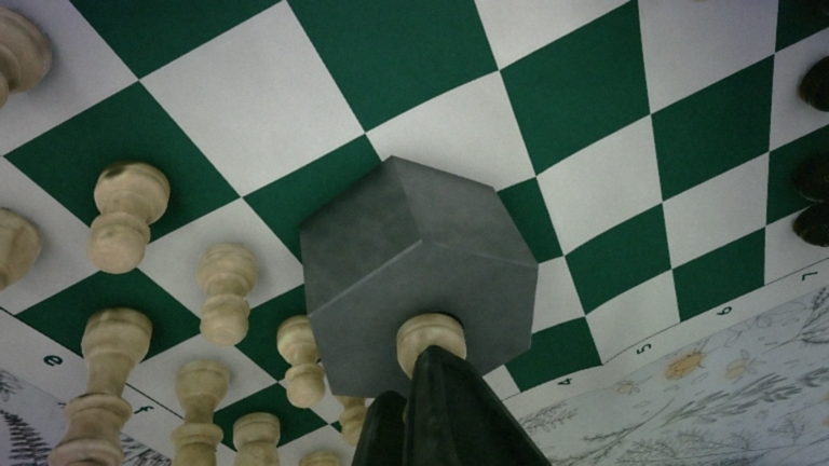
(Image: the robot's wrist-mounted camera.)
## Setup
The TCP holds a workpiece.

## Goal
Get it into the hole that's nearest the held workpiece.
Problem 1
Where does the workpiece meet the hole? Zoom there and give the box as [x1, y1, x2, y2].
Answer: [370, 270, 490, 390]
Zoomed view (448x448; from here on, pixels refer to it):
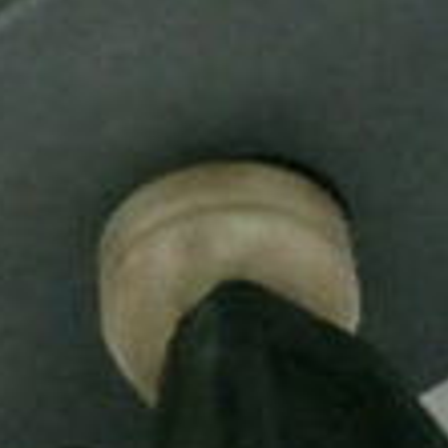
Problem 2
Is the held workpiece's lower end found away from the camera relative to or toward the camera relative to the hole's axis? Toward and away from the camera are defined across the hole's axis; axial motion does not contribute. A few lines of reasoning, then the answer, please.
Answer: Leading end at (223, 248), hole at (225, 243)
Gap along the axis ≈ 2.2 mm
Pushed straight in, it lands at (216, 223)
Its miss has a component of 22.3 px toward the camera
Scale that way ≈ 9.01 px/mm
Offset = 22.3 / 9.01 = 2.5 mm
So: toward
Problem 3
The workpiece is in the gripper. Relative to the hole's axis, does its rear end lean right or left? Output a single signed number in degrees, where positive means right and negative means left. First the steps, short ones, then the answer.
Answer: Leading end at (223, 248)
10 mm back along its center line: (236, 361)
If it were straight, that would be at (261, 367)
The difference has a component of 22.1 px left
At about 15.67 px/mm, that's 22.1 / 15.67 = 1.4 mm
Its rear end leans asin(1.4 / 10) = 8° that way, so its leading end points right
So: -8
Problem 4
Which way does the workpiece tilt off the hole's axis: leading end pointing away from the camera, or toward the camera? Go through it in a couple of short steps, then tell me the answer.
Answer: If it were straight, the workpiece would be seen about 52° from end-on
It's seen about 46° from end-on
Its rear end leans 52 - 46 = 6° toward the camera, so its leading end points away from the camera
So: away
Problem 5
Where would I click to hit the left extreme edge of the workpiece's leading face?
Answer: (102, 272)
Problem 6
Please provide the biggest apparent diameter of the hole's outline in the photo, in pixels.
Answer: 257 px
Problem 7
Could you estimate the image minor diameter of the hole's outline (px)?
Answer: 158 px
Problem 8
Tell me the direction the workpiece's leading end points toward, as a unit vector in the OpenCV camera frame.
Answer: [-0.05, -0.57, 0.82]
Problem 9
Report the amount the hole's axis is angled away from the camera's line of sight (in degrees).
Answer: 52 deg
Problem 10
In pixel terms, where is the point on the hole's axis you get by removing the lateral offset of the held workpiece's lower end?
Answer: (233, 268)
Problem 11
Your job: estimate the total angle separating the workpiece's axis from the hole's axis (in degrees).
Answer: 11 deg
